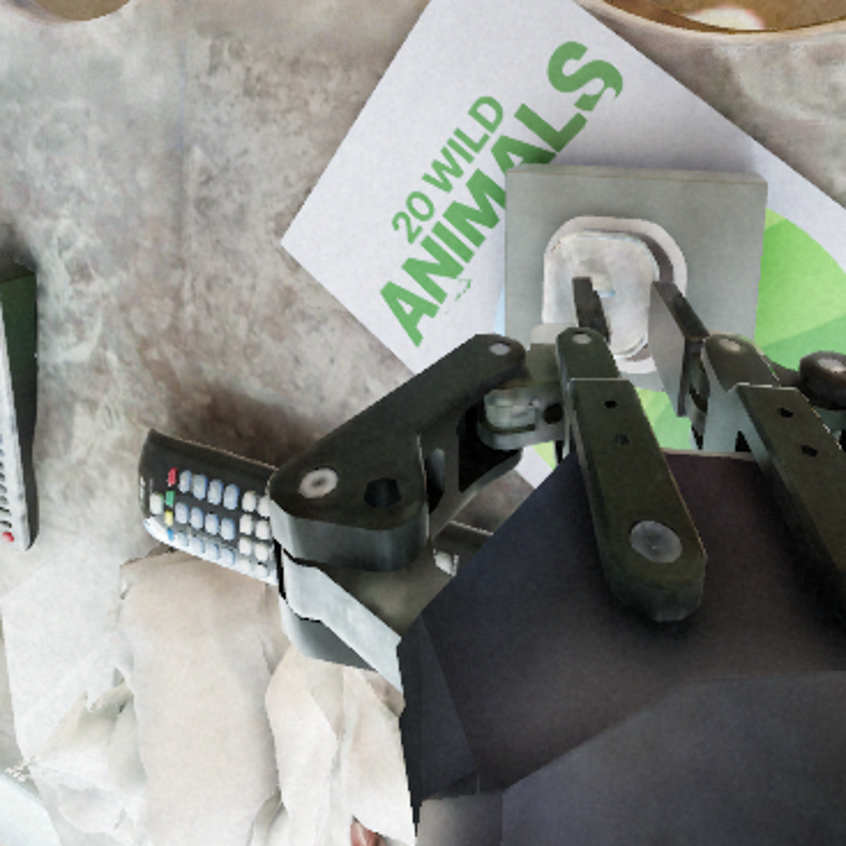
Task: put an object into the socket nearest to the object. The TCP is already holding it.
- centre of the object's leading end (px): [598, 293]
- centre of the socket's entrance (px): [611, 295]
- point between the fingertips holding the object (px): [620, 308]
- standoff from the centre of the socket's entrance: 0.0045 m
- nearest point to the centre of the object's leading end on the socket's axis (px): [609, 300]
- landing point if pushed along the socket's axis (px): [601, 288]
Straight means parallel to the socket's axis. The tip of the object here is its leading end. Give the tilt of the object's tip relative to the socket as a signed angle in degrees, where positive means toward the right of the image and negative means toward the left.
-12.7°
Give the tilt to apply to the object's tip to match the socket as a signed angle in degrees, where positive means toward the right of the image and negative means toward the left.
+12.7°
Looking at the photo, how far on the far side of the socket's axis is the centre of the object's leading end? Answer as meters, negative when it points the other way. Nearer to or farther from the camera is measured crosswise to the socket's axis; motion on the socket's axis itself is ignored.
-0.0006
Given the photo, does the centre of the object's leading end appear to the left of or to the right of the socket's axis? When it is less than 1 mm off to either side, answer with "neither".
left
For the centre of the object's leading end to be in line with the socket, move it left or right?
right
